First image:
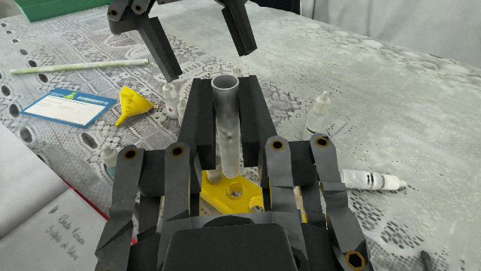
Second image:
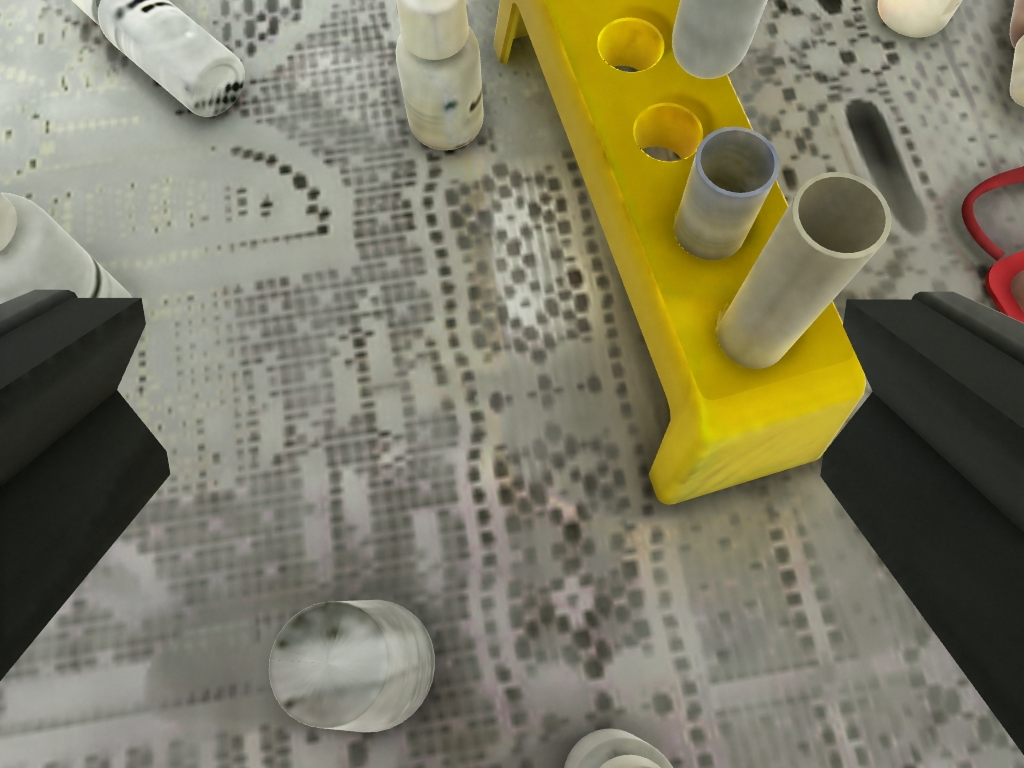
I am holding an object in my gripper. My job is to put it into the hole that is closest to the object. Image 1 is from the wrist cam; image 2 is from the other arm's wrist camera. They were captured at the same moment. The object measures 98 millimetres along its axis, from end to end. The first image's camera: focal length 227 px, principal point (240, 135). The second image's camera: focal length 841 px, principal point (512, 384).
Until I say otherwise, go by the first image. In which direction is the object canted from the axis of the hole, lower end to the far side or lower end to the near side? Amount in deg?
1 degree to the far side
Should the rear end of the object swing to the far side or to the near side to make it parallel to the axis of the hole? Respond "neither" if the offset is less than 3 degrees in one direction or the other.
neither
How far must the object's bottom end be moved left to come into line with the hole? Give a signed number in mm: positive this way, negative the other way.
-3.3
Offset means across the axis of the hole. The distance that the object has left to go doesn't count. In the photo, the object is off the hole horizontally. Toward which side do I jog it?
The right side
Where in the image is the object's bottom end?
(231, 173)
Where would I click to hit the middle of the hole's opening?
(235, 189)
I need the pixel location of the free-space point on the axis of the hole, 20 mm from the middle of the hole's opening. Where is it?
(235, 177)
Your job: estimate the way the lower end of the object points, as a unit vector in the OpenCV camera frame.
[0.01, 0.69, 0.73]
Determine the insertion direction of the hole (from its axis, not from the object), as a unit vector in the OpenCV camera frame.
[0.01, 0.70, 0.72]
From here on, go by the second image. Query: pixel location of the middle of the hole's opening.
(668, 132)
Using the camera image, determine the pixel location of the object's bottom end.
(704, 57)
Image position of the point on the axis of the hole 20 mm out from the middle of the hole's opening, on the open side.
(683, 77)
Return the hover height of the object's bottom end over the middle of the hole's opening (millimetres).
28.2
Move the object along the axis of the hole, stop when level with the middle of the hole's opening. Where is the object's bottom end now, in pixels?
(680, 138)
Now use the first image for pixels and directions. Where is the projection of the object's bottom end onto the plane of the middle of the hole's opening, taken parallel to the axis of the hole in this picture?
(232, 189)
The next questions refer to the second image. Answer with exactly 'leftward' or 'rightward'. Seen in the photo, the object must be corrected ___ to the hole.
leftward
